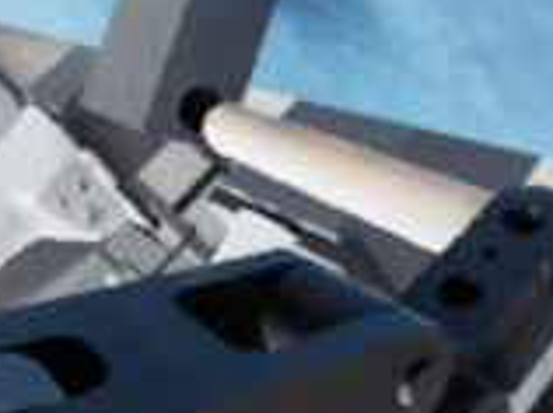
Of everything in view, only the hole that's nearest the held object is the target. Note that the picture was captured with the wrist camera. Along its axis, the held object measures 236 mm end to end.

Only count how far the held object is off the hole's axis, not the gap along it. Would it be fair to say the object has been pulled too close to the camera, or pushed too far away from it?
pulled

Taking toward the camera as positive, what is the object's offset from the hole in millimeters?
4.9 mm

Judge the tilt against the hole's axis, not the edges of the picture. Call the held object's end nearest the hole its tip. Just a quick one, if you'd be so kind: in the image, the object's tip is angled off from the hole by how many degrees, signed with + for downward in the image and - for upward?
-2°

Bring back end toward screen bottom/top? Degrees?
Toward screen top, 2°
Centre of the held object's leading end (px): x=219, y=123
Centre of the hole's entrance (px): x=200, y=108
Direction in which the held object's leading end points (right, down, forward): [-0.63, -0.16, 0.76]
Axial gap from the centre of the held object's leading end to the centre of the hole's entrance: 19.7 mm
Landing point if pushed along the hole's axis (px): x=185, y=112
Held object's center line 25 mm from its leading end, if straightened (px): x=269, y=140
